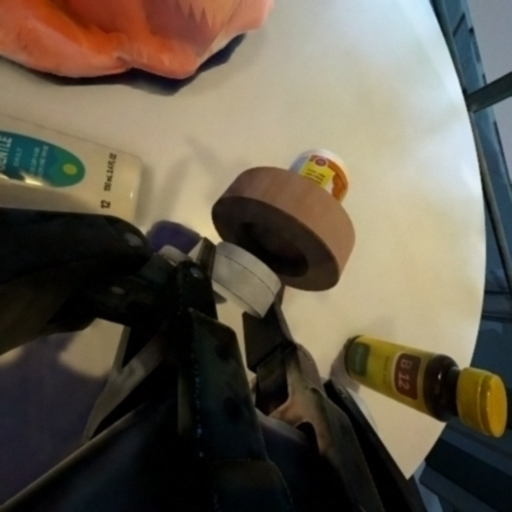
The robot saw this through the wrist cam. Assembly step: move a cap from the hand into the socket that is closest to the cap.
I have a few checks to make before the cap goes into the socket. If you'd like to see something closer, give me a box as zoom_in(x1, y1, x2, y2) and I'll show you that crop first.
zoom_in(170, 190, 340, 360)
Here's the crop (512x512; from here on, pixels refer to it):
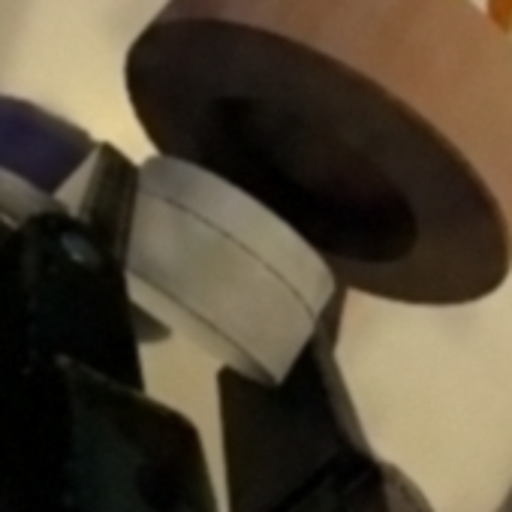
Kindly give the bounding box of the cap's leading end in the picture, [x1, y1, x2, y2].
[143, 155, 334, 295]
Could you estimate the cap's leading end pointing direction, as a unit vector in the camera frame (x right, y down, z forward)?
[0.54, -0.78, 0.31]
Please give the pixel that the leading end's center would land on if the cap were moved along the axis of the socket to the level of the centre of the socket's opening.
[270, 176]
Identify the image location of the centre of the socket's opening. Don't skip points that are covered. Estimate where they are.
[298, 187]
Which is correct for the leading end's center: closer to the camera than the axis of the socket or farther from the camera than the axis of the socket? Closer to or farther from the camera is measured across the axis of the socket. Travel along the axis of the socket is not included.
farther
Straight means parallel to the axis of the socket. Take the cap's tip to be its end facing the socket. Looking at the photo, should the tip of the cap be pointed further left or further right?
It should be pointed further left.
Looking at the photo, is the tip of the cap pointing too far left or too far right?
It's pointing too far right.
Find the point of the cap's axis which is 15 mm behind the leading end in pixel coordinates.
[184, 303]
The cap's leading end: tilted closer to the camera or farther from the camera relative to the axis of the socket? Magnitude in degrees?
closer, 4°
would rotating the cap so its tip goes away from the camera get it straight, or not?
yes
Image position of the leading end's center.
[236, 229]
